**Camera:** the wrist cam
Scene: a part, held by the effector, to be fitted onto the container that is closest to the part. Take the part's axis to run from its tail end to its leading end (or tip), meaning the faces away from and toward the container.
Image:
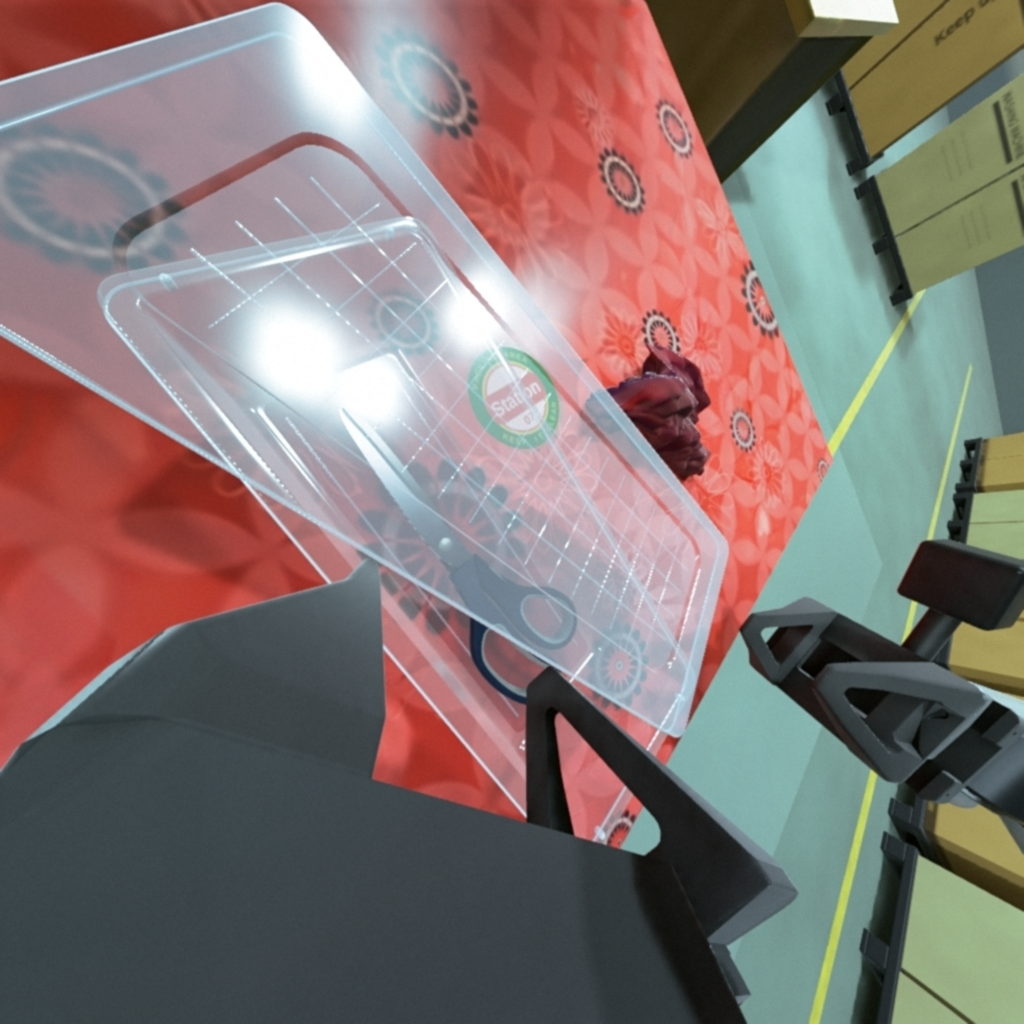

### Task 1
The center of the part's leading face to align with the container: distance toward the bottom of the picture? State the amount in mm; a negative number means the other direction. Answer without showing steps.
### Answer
29.9
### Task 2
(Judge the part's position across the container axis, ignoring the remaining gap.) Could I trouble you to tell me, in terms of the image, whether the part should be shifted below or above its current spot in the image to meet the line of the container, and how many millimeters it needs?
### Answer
Below, 29.9 mm
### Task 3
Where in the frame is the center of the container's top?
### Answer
(503, 553)
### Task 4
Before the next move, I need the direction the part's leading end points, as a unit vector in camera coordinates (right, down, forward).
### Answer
[-0.53, 0.08, 0.84]
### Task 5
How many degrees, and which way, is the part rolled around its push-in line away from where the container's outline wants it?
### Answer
20° counterclockwise.
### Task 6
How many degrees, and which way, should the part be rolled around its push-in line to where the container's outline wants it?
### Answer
20° clockwise.
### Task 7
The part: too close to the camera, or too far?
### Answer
Too far
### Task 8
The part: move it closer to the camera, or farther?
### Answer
Closer
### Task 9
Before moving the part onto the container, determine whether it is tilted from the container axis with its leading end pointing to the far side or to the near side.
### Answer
Near side
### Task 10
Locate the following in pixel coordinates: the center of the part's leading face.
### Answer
(531, 476)
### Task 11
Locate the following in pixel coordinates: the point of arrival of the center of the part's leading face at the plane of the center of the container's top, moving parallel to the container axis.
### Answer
(514, 482)
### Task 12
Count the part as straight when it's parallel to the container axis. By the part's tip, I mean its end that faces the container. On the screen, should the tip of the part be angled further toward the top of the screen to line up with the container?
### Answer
No
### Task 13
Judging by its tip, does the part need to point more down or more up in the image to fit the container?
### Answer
down
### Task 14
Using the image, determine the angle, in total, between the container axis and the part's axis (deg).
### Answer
5°
